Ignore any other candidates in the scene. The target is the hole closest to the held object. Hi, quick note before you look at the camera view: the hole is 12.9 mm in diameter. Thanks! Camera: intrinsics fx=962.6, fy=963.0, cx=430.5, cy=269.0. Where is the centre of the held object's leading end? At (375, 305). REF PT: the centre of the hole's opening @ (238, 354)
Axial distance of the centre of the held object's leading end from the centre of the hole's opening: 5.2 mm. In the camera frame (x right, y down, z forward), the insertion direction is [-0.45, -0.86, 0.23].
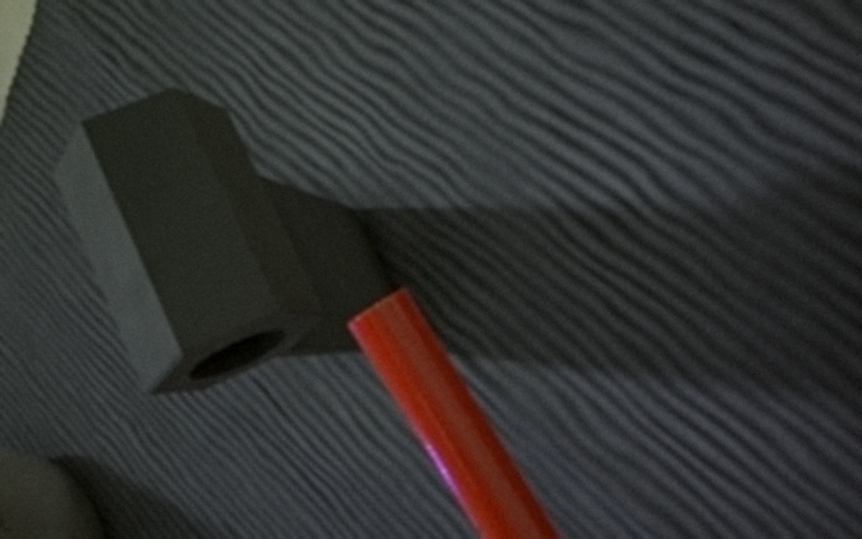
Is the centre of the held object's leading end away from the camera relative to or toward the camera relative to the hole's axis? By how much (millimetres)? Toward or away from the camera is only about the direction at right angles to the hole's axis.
Toward, 14.9 mm
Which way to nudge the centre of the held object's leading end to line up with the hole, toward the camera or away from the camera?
Away
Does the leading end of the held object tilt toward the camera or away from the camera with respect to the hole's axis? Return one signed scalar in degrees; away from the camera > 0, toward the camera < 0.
-13
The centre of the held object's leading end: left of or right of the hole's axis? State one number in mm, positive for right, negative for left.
16.5
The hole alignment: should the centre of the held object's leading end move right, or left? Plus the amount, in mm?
Left, 16.5 mm
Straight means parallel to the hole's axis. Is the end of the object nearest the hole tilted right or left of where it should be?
left
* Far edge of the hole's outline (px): (247, 364)
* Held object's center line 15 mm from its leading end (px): (449, 422)
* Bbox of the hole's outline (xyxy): [188, 329, 287, 379]
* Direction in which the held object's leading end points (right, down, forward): [-0.53, -0.85, -0.01]
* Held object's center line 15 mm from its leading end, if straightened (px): (438, 430)
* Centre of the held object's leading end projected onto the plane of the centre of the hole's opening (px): (355, 264)
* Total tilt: 15 degrees
